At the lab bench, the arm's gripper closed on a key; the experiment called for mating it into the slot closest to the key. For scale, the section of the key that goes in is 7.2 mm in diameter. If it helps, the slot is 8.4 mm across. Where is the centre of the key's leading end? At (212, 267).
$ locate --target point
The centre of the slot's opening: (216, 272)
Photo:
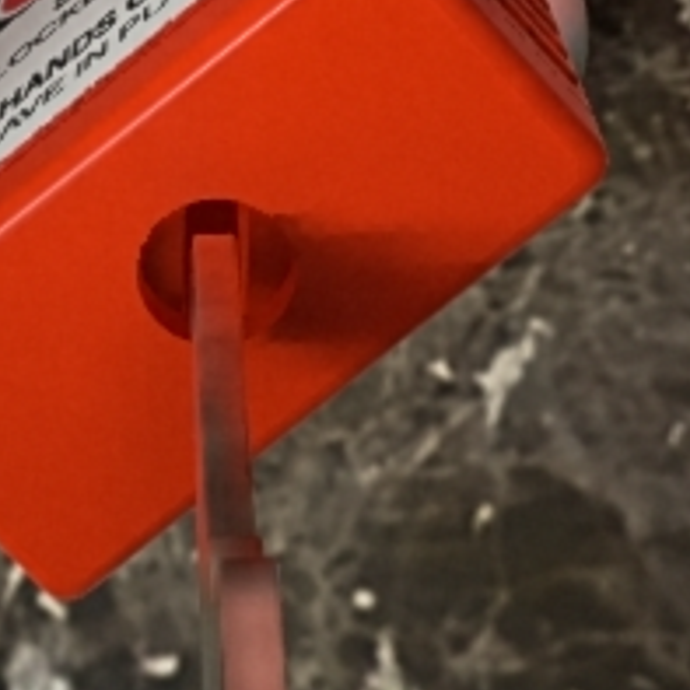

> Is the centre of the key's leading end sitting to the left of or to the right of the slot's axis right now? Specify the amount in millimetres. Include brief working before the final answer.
Leading end at (212, 267), slot at (216, 272)
Gap along the axis ≈ 0.1 mm
Pushed straight in, it lands at (212, 266)
Its miss has a component of 4.0 px left
Scale that way ≈ 19.16 px/mm
Offset = 4.0 / 19.16 = 0.2 mm
Answer: Left, 0.2 mm
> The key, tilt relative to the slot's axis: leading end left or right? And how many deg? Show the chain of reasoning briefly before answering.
Leading end at (212, 267)
30 mm back along its center line: (233, 672)
If it were straight, that would be at (230, 648)
The difference has a component of 1.7 px right
At about 24.97 px/mm, that's 1.7 / 24.97 = 0.1 mm
Its back end leans asin(0.1 / 30) = 0° that way
Answer: 0°
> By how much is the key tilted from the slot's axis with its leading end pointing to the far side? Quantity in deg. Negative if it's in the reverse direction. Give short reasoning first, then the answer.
Leading end at (212, 267)
30 mm back along its center line: (233, 672)
If it were straight, that would be at (230, 648)
The difference has a component of 24.4 px to the far side
At about 22.22 px/mm, that's 24.4 / 22.22 = 1.1 mm
Its back end leans asin(1.1 / 30) = 2° that way, so its leading end points to the near side
Answer: -2
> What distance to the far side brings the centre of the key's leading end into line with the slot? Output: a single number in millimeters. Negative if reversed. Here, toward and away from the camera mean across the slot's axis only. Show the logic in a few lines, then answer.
Leading end at (212, 267), slot at (216, 272)
Gap along the axis ≈ 0.1 mm
Pushed straight in, it lands at (212, 266)
Its miss has a component of 5.8 px to the near side
Scale that way ≈ 17.63 px/mm
Offset = 5.8 / 17.63 = 0.3 mm
Answer: 0.3
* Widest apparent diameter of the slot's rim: 160 px
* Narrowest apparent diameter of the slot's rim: 147 px
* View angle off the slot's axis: 29°
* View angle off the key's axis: 31°
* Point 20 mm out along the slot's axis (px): (228, 503)
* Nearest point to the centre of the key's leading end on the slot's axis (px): (216, 273)
